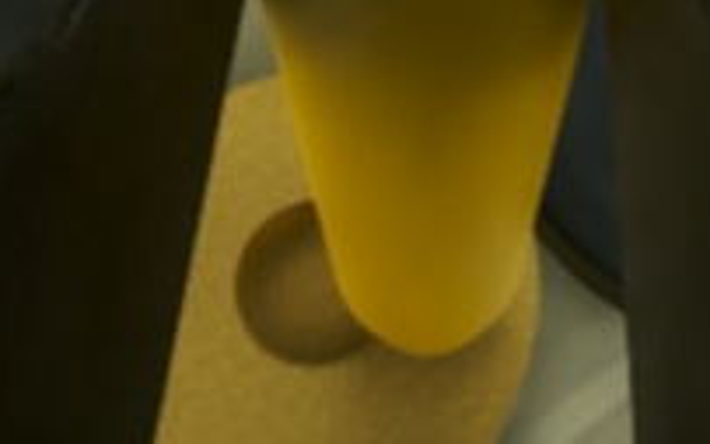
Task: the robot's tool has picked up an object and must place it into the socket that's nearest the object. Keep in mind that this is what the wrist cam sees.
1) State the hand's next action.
Move the object 20.1 mm to the left and 2.8 mm toward the top of the picture. Then slide it straight in.
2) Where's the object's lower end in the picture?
(428, 281)
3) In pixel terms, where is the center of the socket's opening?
(316, 280)
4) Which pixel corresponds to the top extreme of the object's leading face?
(430, 210)
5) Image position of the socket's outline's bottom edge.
(310, 365)
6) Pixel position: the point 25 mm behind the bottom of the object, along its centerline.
(428, 241)
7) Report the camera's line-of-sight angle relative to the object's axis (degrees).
14
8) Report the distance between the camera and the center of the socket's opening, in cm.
29.5 cm
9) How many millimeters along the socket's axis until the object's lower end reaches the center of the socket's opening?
Can't tell exactly when looking along the axis: probably 2 to 33 mm. A look from the side would settle it.
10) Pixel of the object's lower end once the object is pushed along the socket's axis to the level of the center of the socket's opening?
(428, 297)
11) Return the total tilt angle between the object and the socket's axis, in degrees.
0
